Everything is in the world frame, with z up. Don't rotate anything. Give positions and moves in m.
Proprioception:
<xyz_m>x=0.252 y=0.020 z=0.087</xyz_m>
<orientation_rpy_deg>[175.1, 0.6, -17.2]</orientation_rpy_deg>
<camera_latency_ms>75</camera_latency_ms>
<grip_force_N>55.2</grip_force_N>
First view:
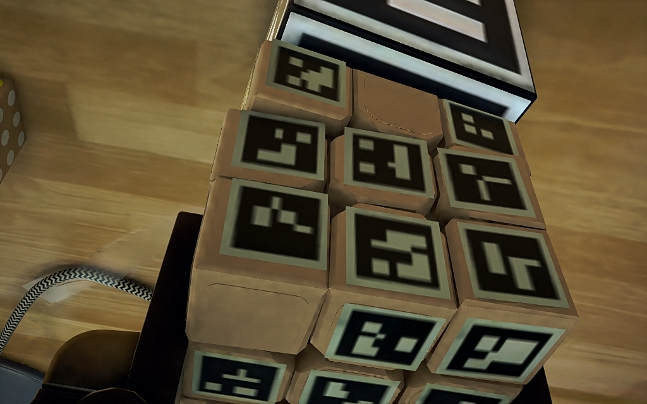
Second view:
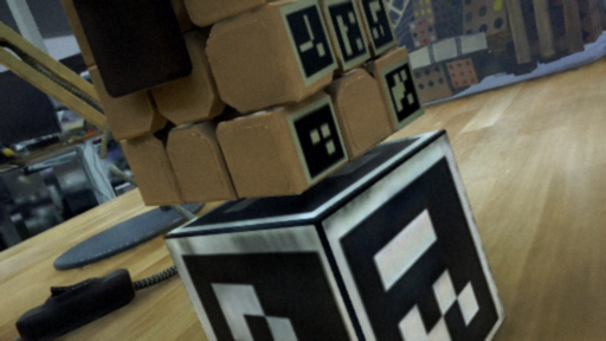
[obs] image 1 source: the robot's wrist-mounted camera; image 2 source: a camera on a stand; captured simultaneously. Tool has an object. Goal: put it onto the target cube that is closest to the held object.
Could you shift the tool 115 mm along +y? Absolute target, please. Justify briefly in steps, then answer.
Now at x=0.252 y=0.020 z=0.087
Move by x=0.000 y=0.115 z=0.000
x: 0.252 + 0.000 = 0.252
y: 0.020 + 0.115 = 0.135
z: 0.087 + 0.000 = 0.087
Answer: x=0.252 y=0.135 z=0.087
